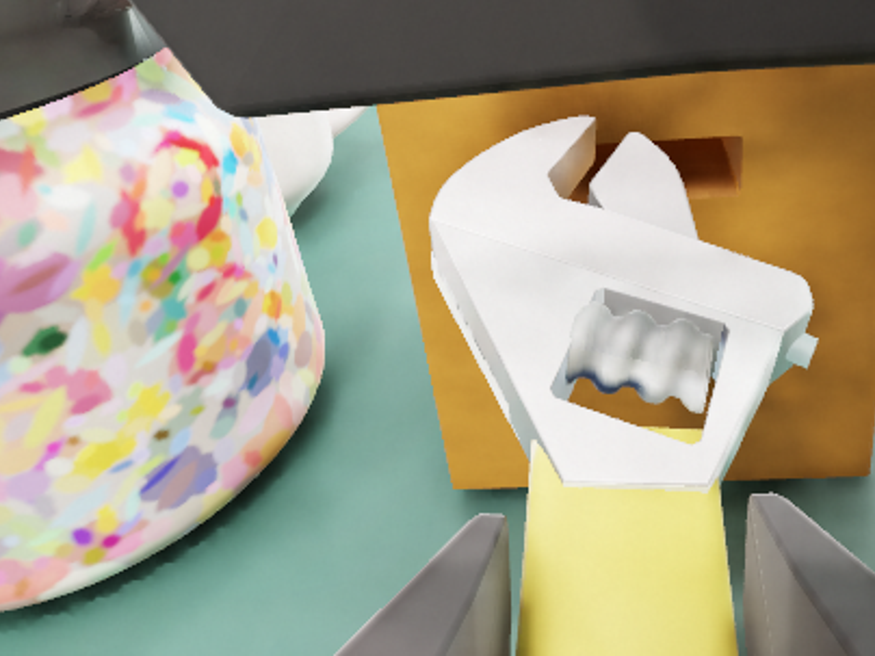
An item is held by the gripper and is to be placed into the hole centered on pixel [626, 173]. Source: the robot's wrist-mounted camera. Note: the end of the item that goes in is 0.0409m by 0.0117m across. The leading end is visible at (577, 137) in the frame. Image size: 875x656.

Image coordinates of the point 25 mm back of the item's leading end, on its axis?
(573, 243)

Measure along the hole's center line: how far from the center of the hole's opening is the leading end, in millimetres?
4.7 mm

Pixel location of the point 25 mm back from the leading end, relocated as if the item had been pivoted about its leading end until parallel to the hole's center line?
(574, 211)

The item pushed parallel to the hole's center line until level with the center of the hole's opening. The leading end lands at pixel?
(578, 126)

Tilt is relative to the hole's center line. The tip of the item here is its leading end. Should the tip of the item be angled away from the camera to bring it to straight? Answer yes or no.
yes

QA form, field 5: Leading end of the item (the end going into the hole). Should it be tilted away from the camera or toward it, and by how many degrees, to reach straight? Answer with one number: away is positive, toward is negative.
13°

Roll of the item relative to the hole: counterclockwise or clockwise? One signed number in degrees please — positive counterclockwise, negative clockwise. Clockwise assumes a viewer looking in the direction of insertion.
-6

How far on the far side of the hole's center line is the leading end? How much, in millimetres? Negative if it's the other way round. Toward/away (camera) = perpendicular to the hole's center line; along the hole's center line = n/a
-9.4

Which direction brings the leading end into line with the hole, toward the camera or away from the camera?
Away

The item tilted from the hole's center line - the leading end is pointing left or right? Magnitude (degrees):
1° right
